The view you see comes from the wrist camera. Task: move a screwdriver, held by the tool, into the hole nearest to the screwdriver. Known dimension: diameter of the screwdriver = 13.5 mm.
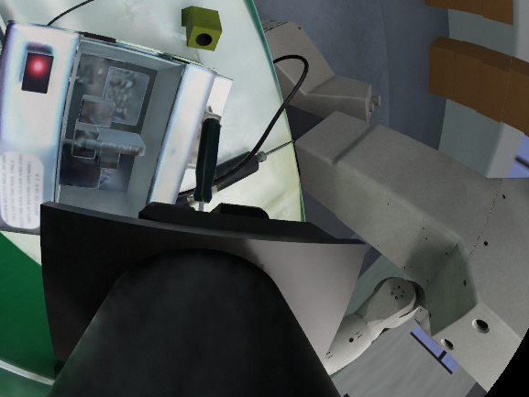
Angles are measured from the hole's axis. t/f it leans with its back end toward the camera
false
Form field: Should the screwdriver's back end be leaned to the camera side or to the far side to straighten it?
The back end should be leaned 8° to the camera side.
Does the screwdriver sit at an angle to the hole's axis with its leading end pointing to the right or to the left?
right
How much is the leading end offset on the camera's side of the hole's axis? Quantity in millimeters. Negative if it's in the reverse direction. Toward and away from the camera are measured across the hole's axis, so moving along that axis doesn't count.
-3.1
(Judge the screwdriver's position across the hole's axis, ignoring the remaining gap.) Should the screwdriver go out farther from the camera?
No
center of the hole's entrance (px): (203,39)
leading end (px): (211,119)
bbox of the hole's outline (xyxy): [196, 33, 211, 45]
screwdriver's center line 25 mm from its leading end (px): (207,152)
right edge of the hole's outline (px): (211,39)
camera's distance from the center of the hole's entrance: 24.7 cm
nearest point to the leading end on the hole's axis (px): (212,117)
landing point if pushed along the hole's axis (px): (203,42)
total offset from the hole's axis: 3.1 mm
